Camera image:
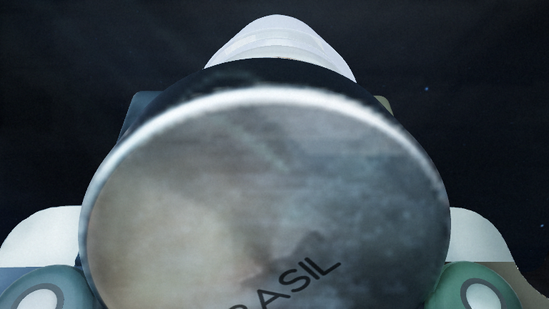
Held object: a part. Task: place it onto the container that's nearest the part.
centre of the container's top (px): [276, 136]
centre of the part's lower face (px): [266, 202]
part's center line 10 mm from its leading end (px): [268, 247]
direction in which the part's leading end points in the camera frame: [-0.05, -0.46, 0.89]
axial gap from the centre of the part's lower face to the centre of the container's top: 26 mm
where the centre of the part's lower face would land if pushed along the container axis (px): [269, 139]
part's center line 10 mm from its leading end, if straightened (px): [263, 244]
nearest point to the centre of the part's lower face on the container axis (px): [276, 198]

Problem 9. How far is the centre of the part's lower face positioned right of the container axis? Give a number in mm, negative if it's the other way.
-2

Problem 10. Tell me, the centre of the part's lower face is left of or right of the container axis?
left

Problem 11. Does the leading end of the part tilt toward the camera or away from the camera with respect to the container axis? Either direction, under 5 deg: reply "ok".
ok

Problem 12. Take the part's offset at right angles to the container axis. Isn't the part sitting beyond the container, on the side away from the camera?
Yes

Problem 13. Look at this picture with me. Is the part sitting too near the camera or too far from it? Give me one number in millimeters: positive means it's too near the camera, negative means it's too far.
-1 mm

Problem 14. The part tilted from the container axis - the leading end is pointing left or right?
left

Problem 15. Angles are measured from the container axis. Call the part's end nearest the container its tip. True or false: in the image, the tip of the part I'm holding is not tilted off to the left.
False
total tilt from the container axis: 5 deg
